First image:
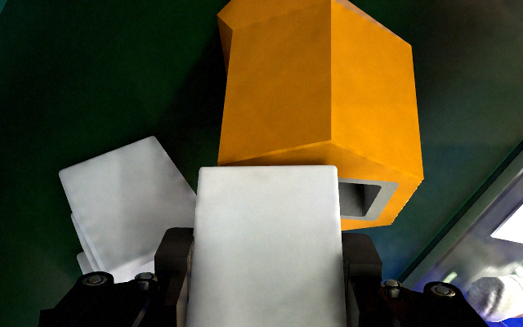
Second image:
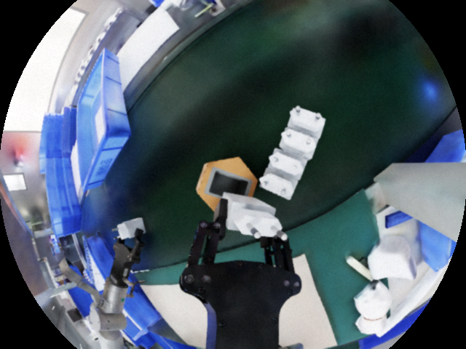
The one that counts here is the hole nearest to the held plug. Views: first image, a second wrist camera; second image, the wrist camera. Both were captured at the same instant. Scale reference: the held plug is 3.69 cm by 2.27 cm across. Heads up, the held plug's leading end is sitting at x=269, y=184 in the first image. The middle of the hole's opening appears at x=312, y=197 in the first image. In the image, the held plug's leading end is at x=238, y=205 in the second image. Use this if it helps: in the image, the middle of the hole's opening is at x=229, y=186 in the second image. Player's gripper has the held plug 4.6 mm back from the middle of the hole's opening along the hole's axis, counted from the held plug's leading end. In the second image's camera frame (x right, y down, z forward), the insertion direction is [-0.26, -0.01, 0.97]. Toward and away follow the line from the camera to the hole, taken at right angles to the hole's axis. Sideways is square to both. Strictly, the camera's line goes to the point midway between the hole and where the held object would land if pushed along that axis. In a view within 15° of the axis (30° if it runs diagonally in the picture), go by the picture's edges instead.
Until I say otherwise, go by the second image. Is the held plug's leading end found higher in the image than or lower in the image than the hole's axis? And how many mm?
lower, 12.9 mm
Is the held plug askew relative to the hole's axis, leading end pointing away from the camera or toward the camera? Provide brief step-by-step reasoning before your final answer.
If it were straight, the held plug would be seen about 20° from end-on
It's seen about 19° from end-on
Its tail end leans 20 - 19 = 1° toward the camera, so its leading end points away from the camera
So: away
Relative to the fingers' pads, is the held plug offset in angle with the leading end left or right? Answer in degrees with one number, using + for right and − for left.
0
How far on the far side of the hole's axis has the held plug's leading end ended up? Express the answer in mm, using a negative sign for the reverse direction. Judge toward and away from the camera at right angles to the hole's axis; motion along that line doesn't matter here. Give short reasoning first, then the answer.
The second image: leading end at x=238, y=205, hole at x=229, y=186
The first image: leading end at x=269, y=184, hole at x=312, y=197
Let g be the gap along the axis, d the offset away from the second image's camera, and s the offset downward in the second image
s ≈ 12.9 mm
In the second image it looks 15.6 mm out along the axis: 0.25 g + 0.96 d - 0.15 s = 15.6
In the first image it looks -3.3 mm out along the axis: 0.9 g - 0.13 d - 0.41 s = -3.3
Solving: g = 4.7 mm, d = 17.0 mm
So: 17.0
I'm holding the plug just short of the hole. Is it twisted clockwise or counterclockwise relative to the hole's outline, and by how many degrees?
Counterclockwise, 7 degrees.
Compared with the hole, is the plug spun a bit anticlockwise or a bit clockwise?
anticlockwise
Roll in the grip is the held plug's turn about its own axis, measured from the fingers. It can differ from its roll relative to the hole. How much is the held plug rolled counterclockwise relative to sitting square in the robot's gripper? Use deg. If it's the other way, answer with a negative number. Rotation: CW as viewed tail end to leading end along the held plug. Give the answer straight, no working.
4
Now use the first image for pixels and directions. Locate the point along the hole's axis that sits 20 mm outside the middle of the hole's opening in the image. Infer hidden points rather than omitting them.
x=311, y=258
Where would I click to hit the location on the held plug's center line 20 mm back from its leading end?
x=268, y=251
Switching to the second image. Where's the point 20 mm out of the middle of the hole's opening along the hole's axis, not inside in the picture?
x=234, y=188
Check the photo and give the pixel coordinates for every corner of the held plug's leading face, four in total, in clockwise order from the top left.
x=223, y=191, x=256, y=197, x=251, y=217, x=218, y=212
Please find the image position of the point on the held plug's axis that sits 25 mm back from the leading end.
x=244, y=211
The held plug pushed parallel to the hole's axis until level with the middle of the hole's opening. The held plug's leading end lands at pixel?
x=236, y=204
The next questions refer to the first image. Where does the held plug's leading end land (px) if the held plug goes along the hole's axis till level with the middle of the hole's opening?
x=270, y=170
